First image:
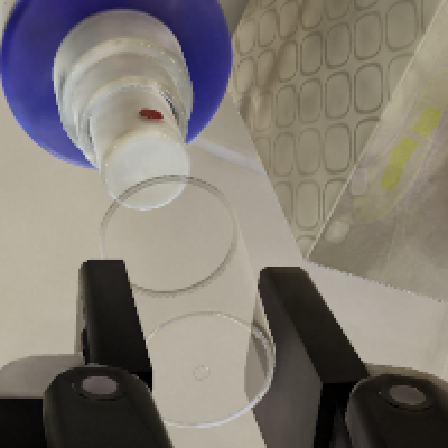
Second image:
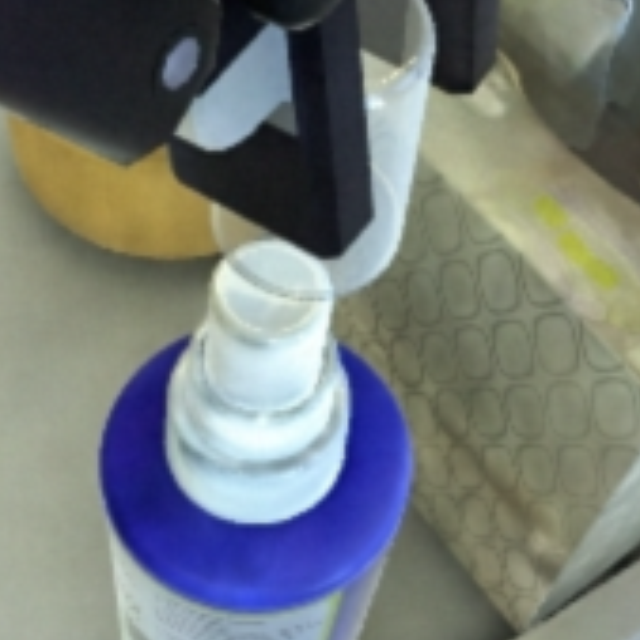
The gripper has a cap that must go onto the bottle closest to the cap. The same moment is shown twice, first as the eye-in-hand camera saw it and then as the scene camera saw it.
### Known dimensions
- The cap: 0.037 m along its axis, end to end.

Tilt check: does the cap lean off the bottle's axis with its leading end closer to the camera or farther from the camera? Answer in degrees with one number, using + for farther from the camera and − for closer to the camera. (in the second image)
1.5
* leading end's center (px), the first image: (168, 237)
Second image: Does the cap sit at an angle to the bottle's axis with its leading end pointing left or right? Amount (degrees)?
left, 1.4°
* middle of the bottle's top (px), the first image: (146, 171)
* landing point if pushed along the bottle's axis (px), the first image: (155, 188)
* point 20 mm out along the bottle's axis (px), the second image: (275, 203)
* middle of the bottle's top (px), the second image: (270, 288)
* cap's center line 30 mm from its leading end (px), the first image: (194, 343)
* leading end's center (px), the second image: (306, 216)
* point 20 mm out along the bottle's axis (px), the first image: (161, 224)
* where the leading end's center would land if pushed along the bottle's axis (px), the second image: (299, 292)
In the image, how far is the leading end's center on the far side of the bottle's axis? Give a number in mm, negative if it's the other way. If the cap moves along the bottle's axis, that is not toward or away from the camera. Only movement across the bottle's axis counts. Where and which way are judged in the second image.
-0.2
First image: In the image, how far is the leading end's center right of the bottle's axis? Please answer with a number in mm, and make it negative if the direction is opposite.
0.6
